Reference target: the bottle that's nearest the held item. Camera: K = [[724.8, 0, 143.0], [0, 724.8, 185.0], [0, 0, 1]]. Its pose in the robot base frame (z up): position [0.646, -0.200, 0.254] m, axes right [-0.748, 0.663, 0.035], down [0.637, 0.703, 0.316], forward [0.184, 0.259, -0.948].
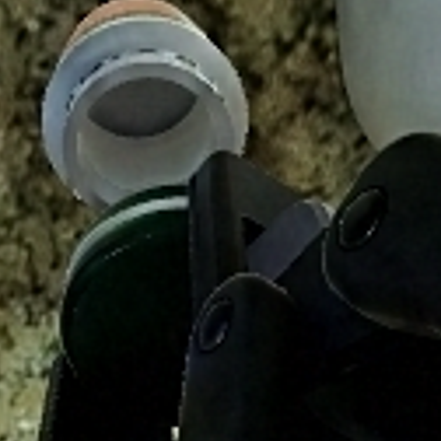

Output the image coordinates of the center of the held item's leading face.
(185, 285)
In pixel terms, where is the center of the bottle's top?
(148, 148)
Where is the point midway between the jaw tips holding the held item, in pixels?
(178, 281)
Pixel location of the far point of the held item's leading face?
(202, 372)
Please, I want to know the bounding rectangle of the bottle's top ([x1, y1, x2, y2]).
[62, 62, 234, 228]
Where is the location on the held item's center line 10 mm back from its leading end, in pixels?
(185, 323)
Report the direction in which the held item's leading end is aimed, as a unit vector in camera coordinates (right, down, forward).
[0.04, -0.48, 0.87]
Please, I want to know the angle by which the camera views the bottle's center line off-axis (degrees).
16
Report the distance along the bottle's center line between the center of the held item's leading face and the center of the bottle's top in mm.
Unclear from this far: about 30 to 47 mm. A closer look would help.
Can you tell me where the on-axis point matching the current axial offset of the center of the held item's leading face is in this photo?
(159, 214)
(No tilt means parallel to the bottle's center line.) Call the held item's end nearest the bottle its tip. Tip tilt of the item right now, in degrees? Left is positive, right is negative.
-6°
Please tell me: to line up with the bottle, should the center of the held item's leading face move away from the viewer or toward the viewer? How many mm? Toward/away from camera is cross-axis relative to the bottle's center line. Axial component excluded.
13.4 mm toward
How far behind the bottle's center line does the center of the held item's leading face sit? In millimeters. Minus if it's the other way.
13.4
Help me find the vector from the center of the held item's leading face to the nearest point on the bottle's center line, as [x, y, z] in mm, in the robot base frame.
[-5.1, -12.5, 0.0]
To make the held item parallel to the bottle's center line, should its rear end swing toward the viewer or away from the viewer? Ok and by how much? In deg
10° toward
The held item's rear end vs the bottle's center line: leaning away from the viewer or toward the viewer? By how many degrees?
10° away
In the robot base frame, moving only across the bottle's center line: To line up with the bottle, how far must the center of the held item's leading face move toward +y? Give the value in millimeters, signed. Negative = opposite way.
-12.5
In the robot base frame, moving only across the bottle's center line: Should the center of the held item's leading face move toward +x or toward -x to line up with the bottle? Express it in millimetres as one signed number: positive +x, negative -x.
-5.1
